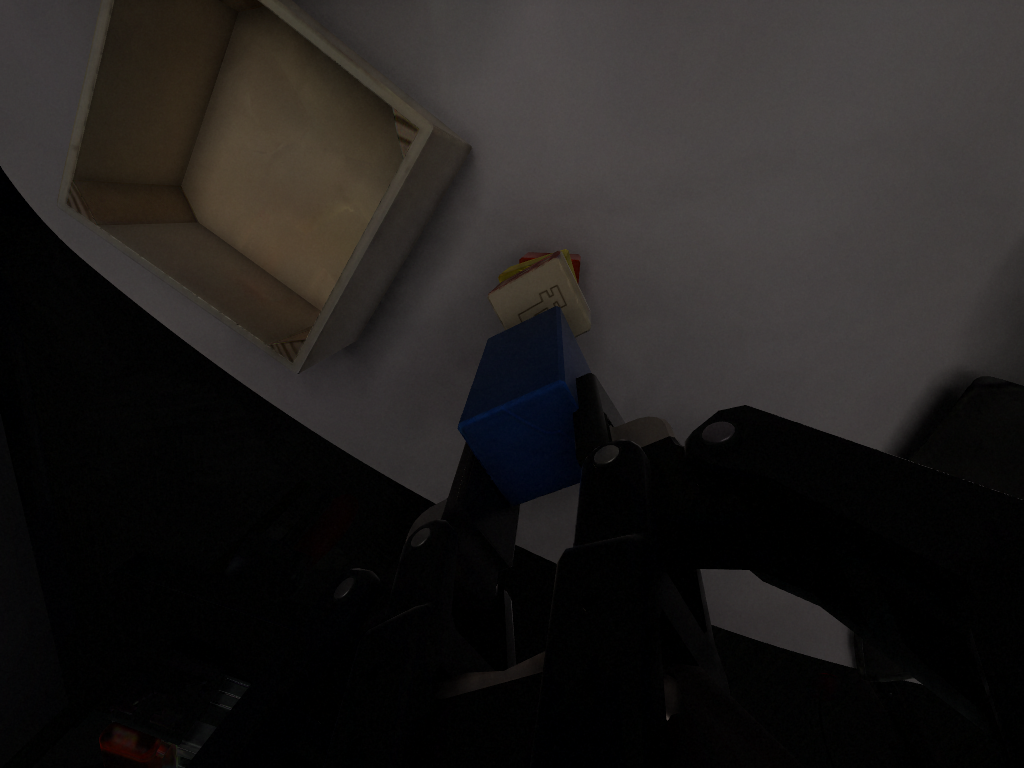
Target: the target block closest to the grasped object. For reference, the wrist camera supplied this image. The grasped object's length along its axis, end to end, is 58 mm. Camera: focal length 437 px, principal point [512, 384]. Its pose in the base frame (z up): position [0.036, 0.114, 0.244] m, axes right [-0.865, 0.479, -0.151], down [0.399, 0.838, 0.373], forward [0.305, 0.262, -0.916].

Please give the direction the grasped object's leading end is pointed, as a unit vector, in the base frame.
[0.02, -0.11, -0.99]
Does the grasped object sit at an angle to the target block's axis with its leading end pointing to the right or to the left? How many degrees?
Left, 6°
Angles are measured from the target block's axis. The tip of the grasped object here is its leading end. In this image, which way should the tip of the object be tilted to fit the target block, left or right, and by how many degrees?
Right, 6 degrees
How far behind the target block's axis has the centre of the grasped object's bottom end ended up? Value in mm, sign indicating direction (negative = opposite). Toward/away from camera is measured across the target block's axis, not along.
13.4
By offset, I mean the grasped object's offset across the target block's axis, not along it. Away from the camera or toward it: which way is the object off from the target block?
away
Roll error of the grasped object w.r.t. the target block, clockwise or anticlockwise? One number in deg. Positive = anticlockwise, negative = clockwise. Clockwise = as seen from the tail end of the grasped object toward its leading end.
-1
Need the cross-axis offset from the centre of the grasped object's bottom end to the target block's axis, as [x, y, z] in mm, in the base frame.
[-6.0, -13.2, 0.0]
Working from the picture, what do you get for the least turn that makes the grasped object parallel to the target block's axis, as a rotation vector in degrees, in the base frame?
[7, 1, 0]
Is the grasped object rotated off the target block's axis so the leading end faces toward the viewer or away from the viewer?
Toward
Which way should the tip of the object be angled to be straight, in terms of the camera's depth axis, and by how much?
Away from the camera, 4°
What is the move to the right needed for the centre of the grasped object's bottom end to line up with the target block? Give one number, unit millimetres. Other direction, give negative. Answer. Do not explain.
-5.4
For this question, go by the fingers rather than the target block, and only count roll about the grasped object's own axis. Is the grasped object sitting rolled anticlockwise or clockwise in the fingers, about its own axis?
Clockwise
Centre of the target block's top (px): [538, 312]
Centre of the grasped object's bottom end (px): [539, 356]
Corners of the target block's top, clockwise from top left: [484, 295], [556, 255], [593, 330], [522, 363]
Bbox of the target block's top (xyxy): [484, 255, 593, 363]
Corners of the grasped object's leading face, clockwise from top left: [484, 339], [558, 303], [592, 372], [522, 402]
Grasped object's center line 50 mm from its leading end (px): [535, 432]
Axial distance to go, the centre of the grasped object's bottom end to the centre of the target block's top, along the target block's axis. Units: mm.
Hard to tell from nearly end-on: roughly 3 to 21 mm. A side view would settle it.
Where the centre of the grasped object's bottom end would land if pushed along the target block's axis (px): [541, 350]
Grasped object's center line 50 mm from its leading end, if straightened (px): [521, 416]
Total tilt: 7°
